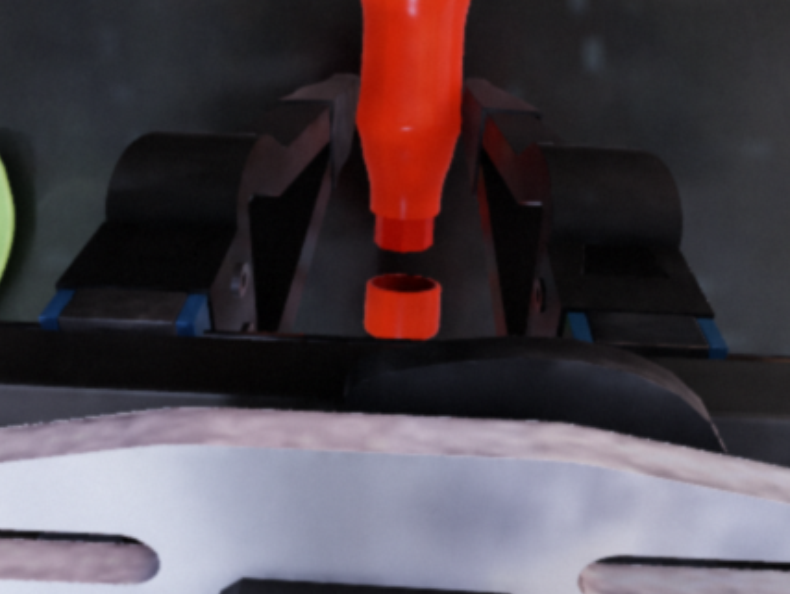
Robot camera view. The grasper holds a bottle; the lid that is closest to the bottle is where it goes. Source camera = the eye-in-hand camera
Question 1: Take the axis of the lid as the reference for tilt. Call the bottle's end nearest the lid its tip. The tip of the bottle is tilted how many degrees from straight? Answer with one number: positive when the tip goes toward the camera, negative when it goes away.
-7°
